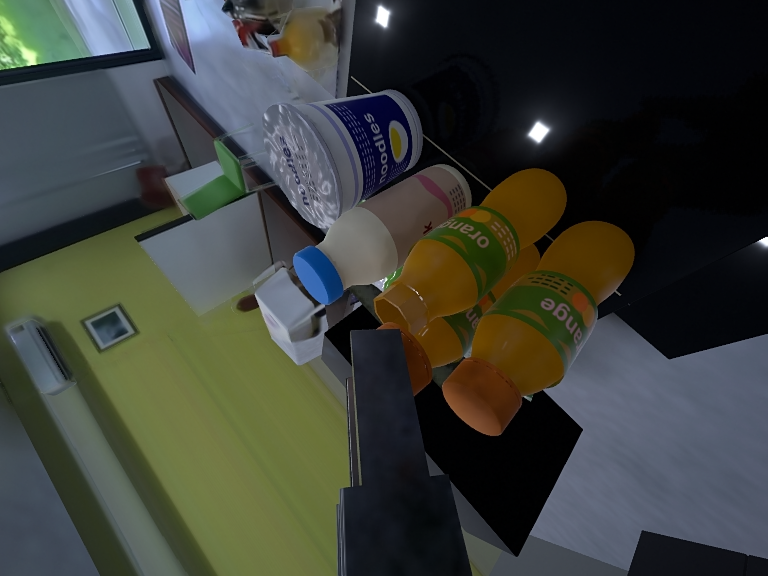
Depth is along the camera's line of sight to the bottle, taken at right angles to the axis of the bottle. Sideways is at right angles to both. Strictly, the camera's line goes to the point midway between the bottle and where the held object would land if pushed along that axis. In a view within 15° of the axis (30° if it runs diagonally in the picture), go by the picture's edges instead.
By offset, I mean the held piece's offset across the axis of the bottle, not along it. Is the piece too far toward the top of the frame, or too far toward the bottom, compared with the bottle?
Too far toward the bottom
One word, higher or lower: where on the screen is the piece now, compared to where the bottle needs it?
lower
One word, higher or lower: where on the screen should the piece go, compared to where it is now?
higher
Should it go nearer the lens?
No
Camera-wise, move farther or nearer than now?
Farther
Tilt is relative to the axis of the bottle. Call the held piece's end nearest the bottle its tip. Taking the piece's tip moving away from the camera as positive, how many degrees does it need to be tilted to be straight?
-4.0°
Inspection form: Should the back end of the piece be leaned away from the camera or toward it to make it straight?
The back end should be leaned 4.0° away from the camera.
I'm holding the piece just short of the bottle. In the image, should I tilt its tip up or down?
Up
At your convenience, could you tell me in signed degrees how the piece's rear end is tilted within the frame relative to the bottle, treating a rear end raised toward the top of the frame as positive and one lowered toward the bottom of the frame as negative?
+5.5°
